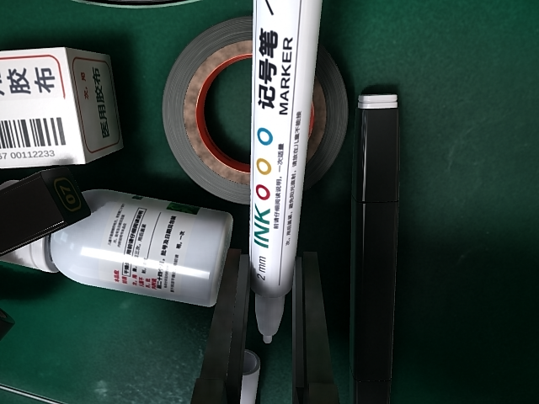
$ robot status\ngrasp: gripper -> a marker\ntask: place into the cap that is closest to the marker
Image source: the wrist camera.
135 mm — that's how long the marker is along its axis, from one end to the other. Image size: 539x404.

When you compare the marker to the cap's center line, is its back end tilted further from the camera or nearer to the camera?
Nearer
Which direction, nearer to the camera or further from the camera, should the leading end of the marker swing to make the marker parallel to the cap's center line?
Nearer
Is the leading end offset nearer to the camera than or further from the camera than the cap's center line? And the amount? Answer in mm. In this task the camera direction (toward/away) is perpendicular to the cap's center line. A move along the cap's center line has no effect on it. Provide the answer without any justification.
Nearer, 5.0 mm
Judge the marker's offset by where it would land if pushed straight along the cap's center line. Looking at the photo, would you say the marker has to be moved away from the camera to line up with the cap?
Yes
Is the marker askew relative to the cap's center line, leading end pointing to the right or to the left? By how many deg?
Right, 2.8 degrees
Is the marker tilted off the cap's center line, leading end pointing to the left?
No
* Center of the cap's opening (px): [242, 361]
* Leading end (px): [267, 341]
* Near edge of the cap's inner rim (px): [240, 372]
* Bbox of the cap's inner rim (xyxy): [228, 351, 256, 372]
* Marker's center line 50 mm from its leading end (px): [273, 242]
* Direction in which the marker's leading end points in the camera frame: [-0.04, 0.81, 0.59]
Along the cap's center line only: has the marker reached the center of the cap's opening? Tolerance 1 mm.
No
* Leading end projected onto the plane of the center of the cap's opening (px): [263, 373]
